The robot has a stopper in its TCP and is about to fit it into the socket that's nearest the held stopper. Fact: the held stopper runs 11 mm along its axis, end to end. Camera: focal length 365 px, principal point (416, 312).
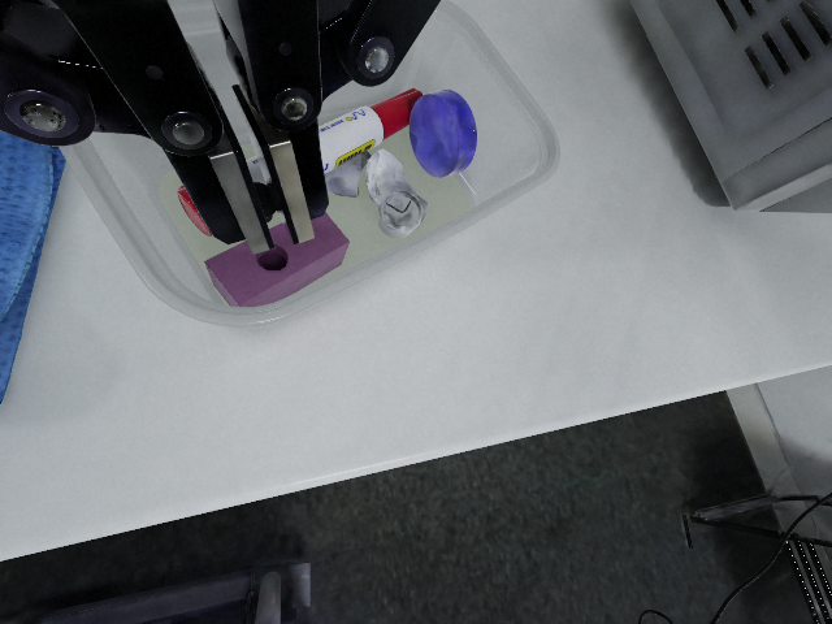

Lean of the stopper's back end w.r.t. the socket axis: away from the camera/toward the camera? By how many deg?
Toward, 2.9°
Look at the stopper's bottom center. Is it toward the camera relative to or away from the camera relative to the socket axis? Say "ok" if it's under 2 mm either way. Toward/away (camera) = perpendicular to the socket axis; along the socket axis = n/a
Away
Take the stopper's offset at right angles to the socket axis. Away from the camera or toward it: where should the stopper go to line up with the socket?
Toward it
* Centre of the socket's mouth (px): (272, 257)
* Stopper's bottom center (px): (262, 216)
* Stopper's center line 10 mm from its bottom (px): (258, 199)
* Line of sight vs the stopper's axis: 29.8°
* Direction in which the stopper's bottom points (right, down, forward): [-0.26, 0.27, 0.93]
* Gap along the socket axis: 20 mm
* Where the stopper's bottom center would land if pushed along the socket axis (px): (264, 245)
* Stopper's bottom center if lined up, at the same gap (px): (271, 229)
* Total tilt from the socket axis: 5.9°
